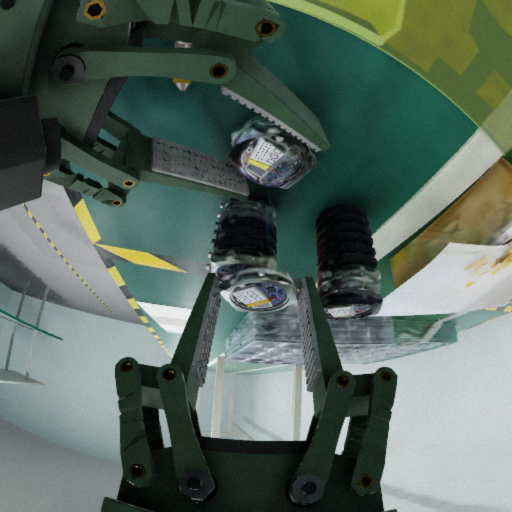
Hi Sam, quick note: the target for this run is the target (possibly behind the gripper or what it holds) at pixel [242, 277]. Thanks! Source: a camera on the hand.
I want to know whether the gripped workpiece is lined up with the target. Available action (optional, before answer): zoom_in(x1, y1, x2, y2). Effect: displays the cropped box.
zoom_in(180, 190, 370, 380)
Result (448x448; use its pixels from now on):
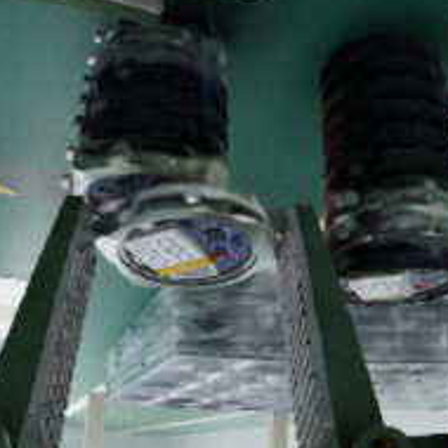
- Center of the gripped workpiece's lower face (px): (188, 226)
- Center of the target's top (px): (147, 205)
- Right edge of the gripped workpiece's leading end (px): (265, 230)
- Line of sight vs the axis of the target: 66°
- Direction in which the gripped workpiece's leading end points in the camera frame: [0.04, -0.78, 0.62]
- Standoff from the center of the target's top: 5 mm
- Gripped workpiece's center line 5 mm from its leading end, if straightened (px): (187, 242)
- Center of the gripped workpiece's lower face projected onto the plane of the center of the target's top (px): (189, 207)

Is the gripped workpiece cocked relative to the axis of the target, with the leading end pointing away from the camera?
Yes

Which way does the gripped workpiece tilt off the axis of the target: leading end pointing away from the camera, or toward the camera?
Away

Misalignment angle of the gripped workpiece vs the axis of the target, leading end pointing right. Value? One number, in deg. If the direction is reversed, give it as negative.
-1

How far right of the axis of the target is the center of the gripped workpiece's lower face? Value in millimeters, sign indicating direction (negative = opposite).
12
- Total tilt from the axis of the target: 10°
